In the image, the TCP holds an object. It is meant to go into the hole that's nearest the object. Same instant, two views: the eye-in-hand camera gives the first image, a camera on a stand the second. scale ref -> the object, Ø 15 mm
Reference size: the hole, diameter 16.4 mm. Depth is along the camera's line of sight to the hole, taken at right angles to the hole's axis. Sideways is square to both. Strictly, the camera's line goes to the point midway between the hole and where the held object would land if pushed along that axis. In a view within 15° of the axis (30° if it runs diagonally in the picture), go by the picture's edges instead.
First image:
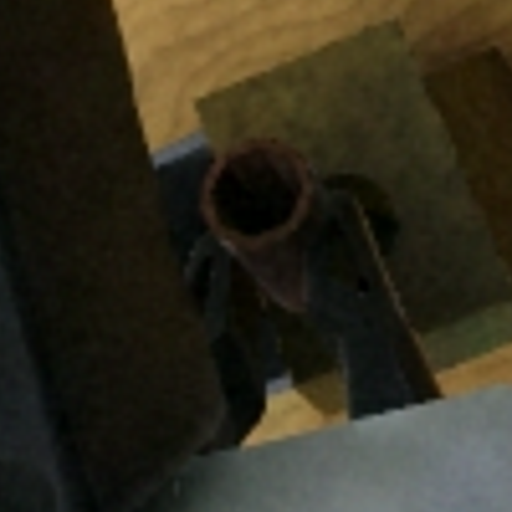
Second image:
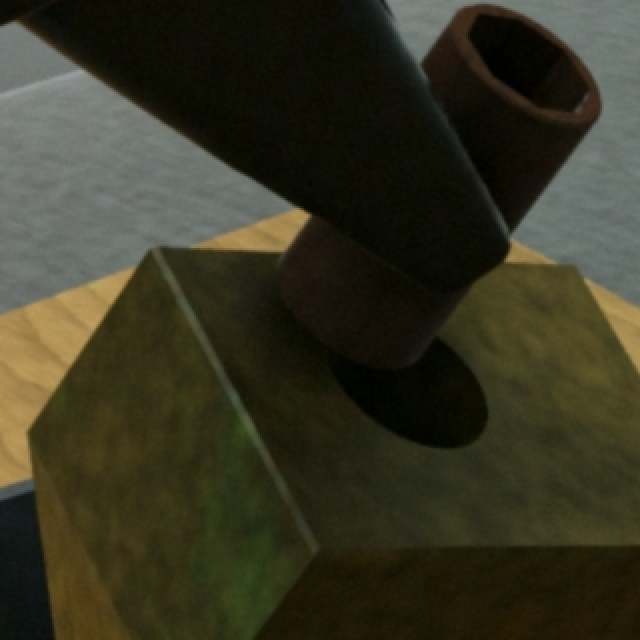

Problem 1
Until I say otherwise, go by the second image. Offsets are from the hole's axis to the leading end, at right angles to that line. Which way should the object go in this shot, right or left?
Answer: It should go right.
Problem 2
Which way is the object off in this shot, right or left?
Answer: It's off to the left.
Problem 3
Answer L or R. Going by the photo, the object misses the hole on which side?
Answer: L
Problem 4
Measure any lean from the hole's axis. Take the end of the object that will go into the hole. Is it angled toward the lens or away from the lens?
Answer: Toward the lens
